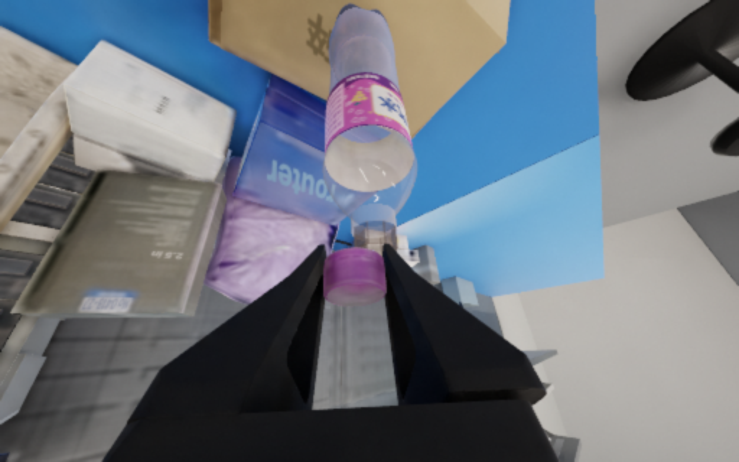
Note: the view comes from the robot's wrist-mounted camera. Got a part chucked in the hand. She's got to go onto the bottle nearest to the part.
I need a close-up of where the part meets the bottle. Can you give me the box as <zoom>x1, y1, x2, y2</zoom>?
<zoom>290, 200, 450, 360</zoom>
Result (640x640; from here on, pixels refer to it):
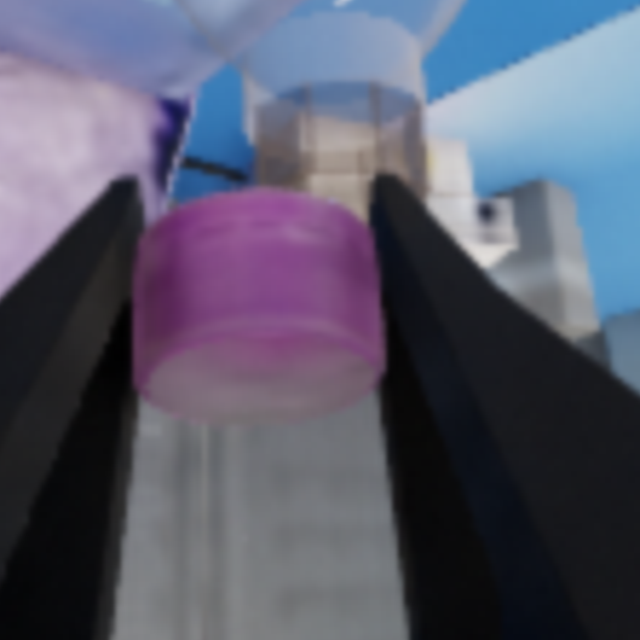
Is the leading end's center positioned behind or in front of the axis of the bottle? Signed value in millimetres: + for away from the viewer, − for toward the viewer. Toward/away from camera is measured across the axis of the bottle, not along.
-6.3
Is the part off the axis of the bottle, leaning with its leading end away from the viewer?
yes
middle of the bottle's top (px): (342, 204)
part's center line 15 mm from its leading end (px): (260, 368)
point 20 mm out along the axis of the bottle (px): (353, 351)
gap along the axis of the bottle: 8.6 mm
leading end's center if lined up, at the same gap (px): (346, 265)
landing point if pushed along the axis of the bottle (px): (254, 191)
